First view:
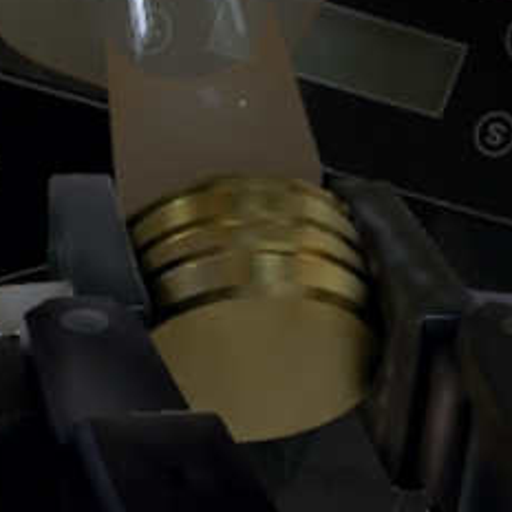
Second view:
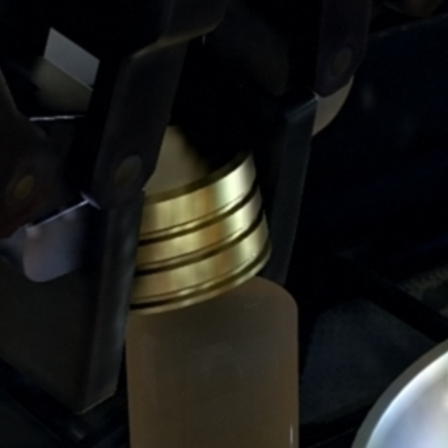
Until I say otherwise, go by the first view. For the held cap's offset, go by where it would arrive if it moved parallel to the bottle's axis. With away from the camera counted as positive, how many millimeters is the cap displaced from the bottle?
7.2 mm
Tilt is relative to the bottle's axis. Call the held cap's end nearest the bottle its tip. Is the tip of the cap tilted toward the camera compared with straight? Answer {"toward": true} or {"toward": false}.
{"toward": true}
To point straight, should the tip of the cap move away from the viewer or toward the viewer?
away
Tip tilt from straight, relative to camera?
12° toward the camera.
